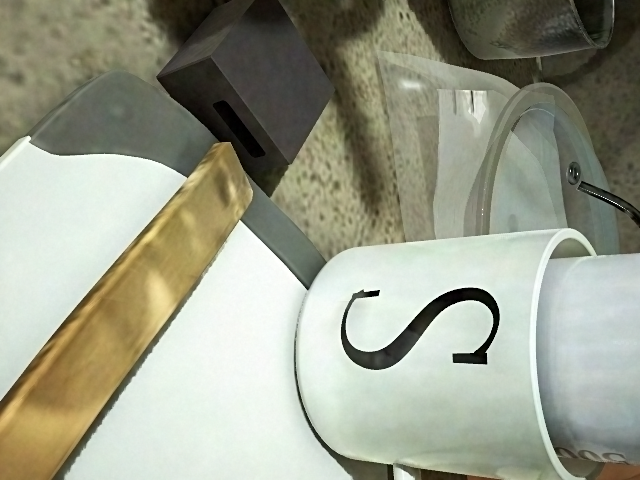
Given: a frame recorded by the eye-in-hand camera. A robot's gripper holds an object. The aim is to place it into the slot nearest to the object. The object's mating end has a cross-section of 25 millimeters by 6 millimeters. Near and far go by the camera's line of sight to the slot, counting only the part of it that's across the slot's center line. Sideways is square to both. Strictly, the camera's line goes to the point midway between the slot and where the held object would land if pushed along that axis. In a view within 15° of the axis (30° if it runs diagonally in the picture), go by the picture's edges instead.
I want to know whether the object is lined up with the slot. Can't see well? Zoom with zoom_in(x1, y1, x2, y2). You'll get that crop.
zoom_in(60, 0, 440, 380)
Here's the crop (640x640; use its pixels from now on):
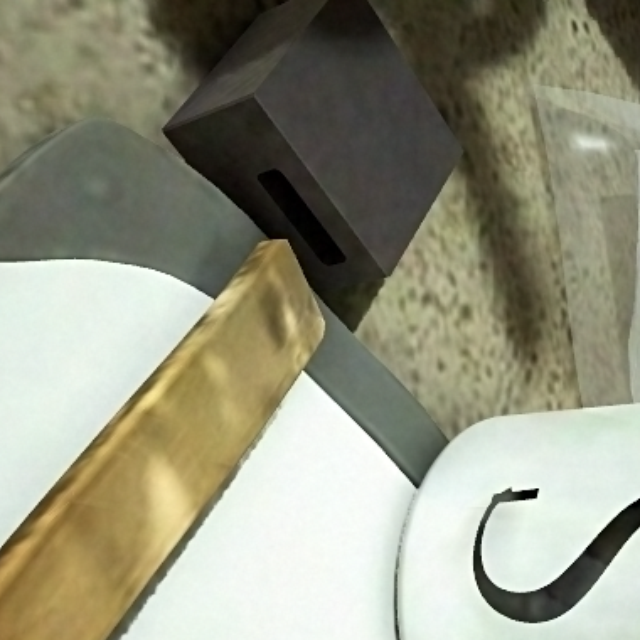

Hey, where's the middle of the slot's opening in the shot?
(302, 219)

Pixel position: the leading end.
(297, 283)

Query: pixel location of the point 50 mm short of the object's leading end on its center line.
(203, 409)

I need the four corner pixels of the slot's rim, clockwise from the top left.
(254, 175), (278, 167), (349, 261), (325, 266)

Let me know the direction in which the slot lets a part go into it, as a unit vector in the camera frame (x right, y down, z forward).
[0.37, -0.73, 0.57]

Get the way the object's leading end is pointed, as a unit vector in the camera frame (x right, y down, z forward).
[0.24, -0.54, 0.81]

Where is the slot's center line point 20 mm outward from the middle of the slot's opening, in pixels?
(259, 281)

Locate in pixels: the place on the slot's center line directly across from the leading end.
(278, 254)

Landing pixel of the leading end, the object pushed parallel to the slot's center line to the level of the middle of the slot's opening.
(320, 248)

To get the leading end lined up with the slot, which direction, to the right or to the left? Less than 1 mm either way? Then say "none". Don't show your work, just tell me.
left

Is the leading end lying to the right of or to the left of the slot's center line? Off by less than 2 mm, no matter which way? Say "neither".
right

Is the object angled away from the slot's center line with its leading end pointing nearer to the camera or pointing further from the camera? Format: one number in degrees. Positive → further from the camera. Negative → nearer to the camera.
19.4

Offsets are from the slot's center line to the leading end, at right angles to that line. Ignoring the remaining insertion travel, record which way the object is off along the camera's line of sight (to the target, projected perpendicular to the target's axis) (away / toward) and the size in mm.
Away, 5 mm

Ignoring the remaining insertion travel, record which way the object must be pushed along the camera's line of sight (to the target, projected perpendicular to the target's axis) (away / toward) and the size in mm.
Toward, 5 mm

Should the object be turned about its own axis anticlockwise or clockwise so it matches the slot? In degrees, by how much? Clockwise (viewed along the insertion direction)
anticlockwise, 7.6°

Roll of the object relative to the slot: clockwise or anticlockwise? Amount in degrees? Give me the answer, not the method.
clockwise, 7.6°
